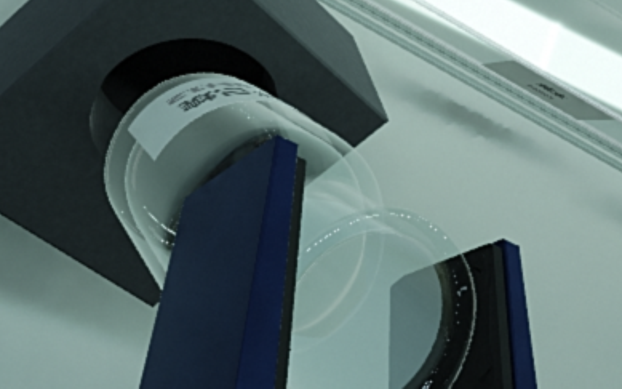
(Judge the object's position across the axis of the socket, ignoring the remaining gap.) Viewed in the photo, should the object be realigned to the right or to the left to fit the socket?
Left

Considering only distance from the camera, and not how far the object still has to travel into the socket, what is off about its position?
It is too far from the camera

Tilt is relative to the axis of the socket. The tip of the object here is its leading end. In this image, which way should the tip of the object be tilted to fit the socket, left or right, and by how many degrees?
Right, 15 degrees

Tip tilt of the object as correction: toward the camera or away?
As correction, the tip should be tilted 21° toward the camera.
